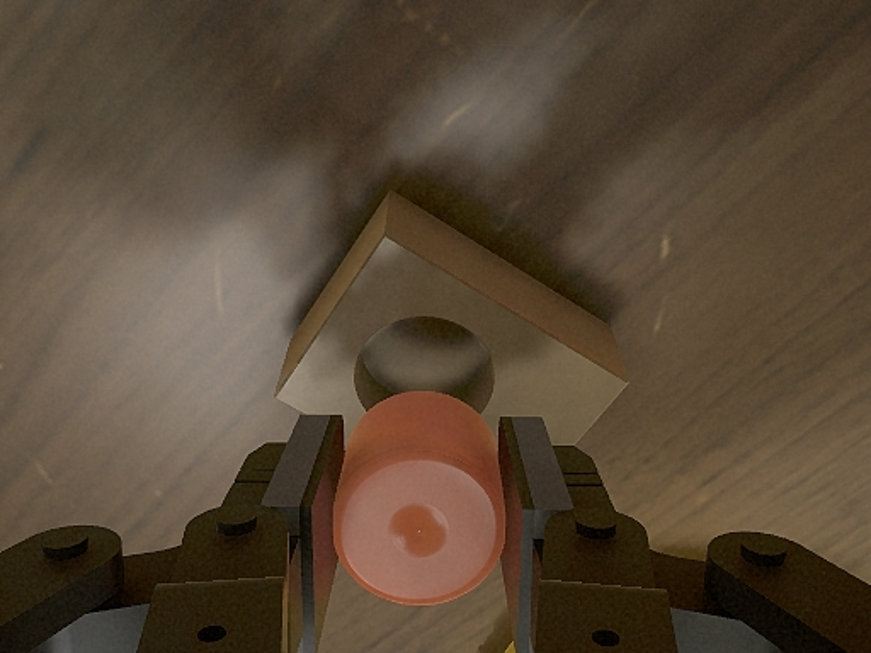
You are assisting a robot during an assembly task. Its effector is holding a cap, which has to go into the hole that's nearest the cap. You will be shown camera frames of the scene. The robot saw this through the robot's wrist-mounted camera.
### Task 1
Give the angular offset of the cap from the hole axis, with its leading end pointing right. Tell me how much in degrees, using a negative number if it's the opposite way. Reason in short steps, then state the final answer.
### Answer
Leading end at x=422, y=463
20 mm back along its center line: x=419, y=516
If it were straight, that would be at x=420, y=537
The difference has a component of 1.5 px left
At about 6.4 px/mm, that's 1.5 / 6.4 = 0.2 mm
Its rear end leans asin(0.2 / 20) = 1° that way, so its leading end points right
Answer: 1

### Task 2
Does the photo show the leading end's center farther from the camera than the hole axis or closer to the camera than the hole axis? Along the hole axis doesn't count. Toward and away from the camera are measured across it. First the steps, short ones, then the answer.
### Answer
Leading end at x=422, y=463, hole at x=424, y=379
Gap along the axis ≈ 25.9 mm
Pushed straight in, it lands at x=424, y=388
Its miss has a component of 8.6 px farther from the camera
Scale that way ≈ 4.31 px/mm
Offset = 8.6 / 4.31 = 2.0 mm
Answer: Farther

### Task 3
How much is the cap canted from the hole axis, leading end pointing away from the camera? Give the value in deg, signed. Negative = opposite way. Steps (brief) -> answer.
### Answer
If it were straight, the cap would be seen about 35° from end-on
It's seen about 24° from end-on
Its rear end leans 35 - 24 = 11° closer to the camera, so its leading end points farther from the camera
Answer: 11
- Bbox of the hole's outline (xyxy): [353, 316, 494, 438]
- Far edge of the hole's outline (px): x=422, y=438
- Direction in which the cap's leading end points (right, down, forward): [0.01, -0.27, 0.96]
